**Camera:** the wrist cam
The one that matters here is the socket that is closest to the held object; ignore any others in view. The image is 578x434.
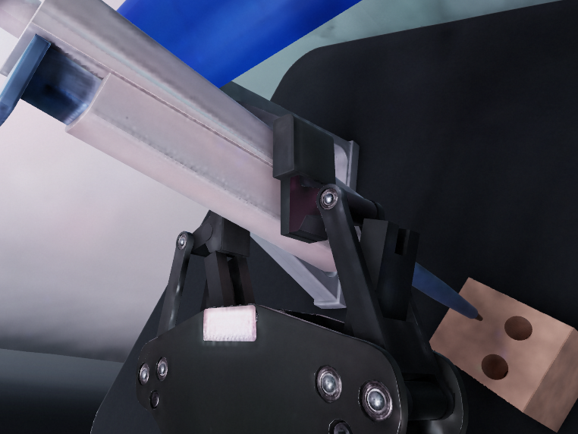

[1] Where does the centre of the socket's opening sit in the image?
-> [518, 328]
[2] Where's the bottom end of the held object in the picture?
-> [480, 318]
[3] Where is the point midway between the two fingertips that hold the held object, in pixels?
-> [264, 151]
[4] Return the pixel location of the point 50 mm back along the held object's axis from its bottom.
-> [426, 282]
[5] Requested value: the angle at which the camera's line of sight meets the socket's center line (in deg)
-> 24°
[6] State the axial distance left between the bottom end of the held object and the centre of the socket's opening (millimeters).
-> 29.6 mm
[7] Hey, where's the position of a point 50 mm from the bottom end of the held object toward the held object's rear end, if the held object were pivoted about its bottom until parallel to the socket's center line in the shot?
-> [428, 278]
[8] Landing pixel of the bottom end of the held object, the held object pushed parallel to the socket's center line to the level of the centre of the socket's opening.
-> [505, 337]
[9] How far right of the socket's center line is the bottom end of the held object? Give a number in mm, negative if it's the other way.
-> -7.5
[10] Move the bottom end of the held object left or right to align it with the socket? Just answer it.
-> right
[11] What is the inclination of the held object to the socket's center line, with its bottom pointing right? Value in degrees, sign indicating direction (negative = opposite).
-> 1
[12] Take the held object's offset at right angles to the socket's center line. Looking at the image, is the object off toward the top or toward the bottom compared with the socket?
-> It's off toward the bottom of the image.
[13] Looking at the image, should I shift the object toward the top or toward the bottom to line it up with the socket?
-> Shift it toward the top of the image.
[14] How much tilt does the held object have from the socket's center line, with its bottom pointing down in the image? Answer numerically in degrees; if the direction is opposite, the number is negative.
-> -1
